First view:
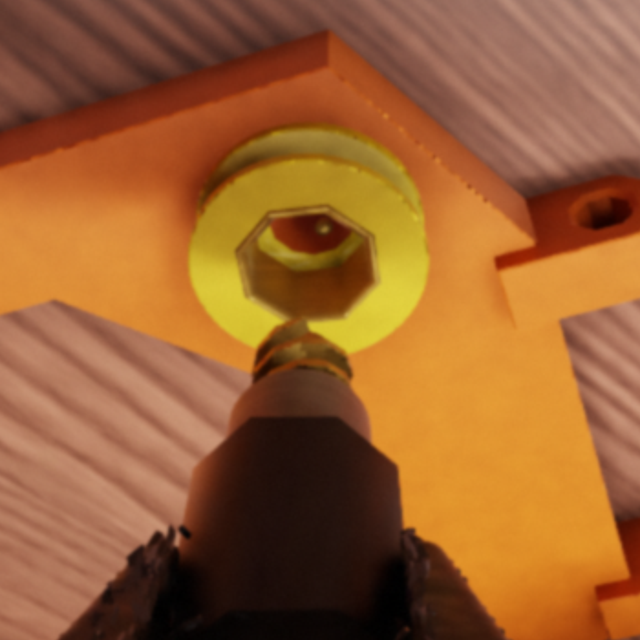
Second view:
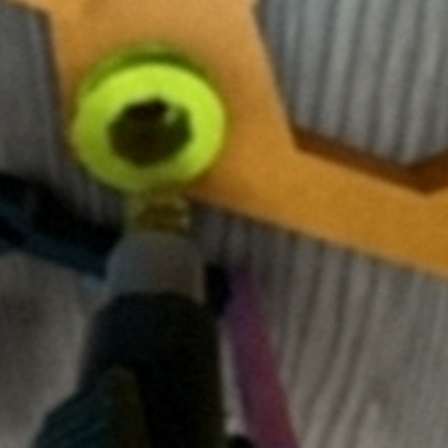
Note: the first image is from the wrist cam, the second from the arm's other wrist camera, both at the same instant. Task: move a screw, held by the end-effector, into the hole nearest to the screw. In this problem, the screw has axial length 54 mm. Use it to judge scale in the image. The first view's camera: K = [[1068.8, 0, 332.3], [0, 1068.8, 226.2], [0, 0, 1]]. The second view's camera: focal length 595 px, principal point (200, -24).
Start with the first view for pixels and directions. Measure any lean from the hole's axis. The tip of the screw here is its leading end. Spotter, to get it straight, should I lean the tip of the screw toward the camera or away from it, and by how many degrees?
Toward the camera, 8°
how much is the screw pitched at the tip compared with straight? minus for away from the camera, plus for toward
-8°
